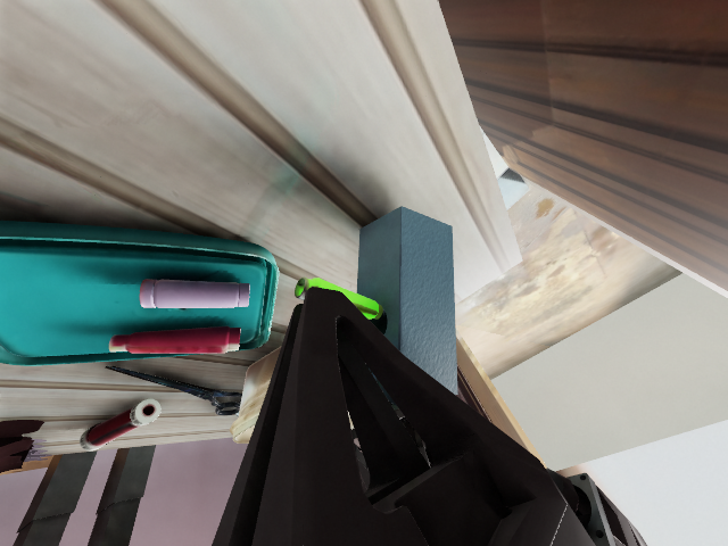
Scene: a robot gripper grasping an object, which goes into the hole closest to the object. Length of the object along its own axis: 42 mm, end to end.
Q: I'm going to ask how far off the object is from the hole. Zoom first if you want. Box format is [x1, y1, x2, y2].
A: [320, 250, 440, 370]
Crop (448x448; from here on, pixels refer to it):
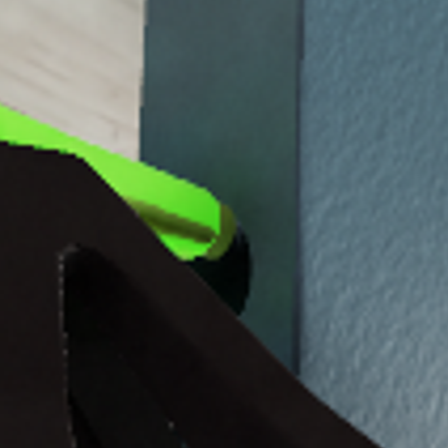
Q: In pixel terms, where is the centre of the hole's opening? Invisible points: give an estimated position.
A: (216, 269)
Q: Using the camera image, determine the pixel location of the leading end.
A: (216, 231)
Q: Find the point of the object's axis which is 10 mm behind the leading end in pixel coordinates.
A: (160, 213)
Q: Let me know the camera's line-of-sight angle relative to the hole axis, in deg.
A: 53
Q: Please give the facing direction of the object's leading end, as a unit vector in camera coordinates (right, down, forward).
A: [0.73, 0.33, 0.60]
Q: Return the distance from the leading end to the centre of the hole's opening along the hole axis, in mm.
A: 1
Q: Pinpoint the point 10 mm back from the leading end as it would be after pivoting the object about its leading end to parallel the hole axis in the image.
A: (151, 226)
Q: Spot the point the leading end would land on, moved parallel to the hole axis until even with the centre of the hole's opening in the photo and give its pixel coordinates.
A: (221, 231)
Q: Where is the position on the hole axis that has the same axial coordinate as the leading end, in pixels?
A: (210, 269)
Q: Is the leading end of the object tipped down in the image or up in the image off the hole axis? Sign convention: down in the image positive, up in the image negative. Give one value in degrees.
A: 10
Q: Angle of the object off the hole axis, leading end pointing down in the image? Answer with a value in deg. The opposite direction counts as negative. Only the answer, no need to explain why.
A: 10
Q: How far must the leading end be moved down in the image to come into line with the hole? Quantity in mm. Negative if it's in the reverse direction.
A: 5
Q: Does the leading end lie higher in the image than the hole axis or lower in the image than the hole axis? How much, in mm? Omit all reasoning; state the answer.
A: 5 mm higher
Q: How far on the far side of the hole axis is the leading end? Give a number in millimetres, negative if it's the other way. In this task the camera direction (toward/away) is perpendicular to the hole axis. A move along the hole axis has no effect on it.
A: -1
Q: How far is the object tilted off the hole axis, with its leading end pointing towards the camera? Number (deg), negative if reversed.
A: -8
